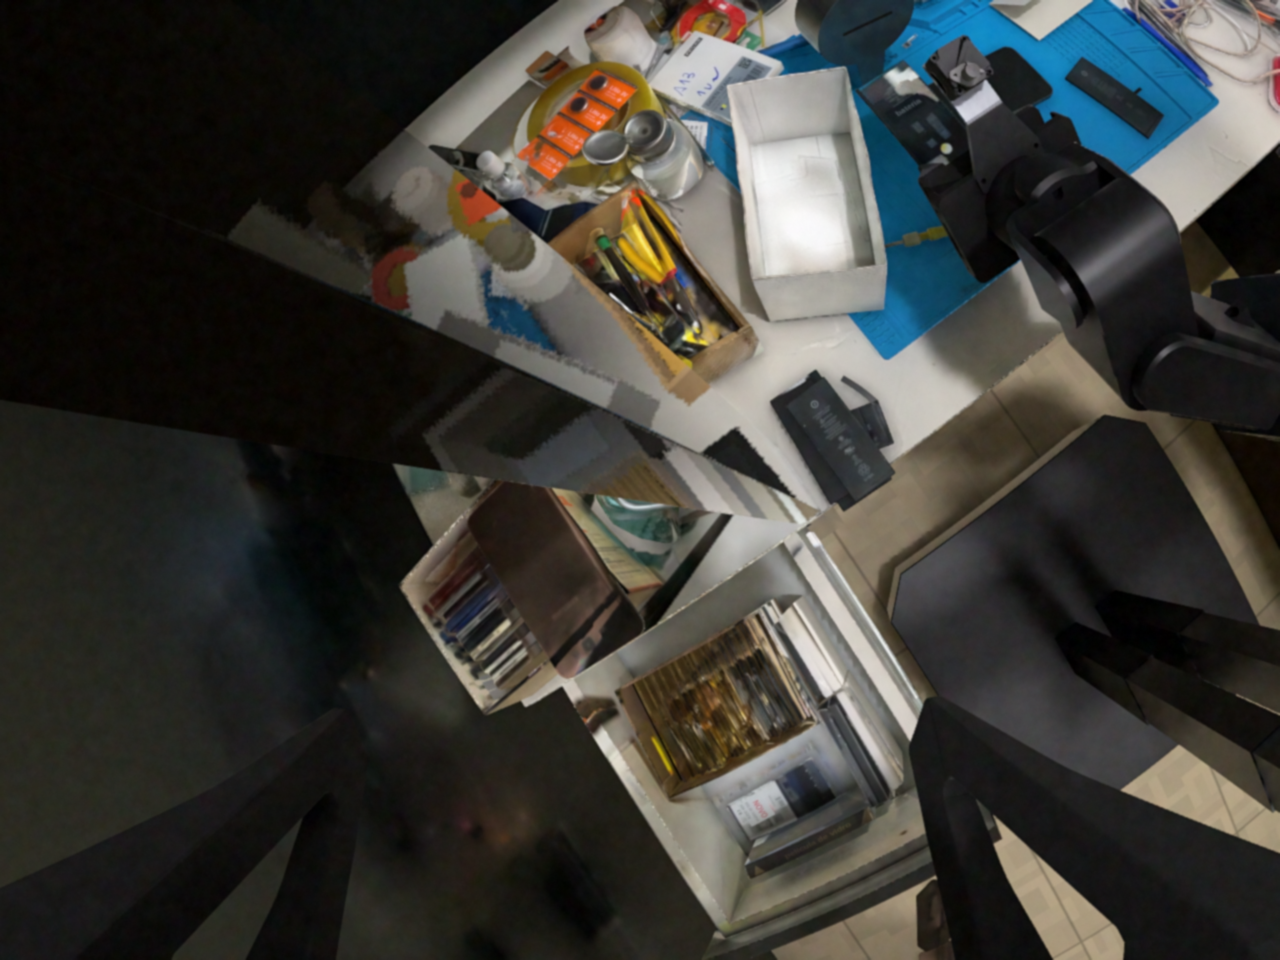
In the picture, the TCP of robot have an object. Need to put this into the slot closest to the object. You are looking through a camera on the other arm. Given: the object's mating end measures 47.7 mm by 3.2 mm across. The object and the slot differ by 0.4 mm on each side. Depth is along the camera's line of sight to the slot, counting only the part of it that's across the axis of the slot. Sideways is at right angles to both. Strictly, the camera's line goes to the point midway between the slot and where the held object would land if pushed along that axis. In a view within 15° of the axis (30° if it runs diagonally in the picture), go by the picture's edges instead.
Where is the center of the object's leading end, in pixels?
(879, 75)
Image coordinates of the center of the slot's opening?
(867, 23)
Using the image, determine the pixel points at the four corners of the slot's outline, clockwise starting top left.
(842, 33), (892, 10), (892, 13), (843, 36)
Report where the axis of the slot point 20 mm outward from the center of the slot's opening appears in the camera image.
(882, 38)
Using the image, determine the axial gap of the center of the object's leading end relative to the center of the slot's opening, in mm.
45.9
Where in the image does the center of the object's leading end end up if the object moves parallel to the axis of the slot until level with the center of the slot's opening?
(845, 39)
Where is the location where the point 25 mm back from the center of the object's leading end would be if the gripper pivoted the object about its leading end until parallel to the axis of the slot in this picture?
(898, 96)
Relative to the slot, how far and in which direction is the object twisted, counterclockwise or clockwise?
It's twisted 8.2° counterclockwise.
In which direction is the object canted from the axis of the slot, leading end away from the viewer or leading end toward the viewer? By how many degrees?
0.8 deg toward
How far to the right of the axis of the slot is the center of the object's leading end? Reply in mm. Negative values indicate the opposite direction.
-23.2
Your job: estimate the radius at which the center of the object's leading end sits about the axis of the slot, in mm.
23.5
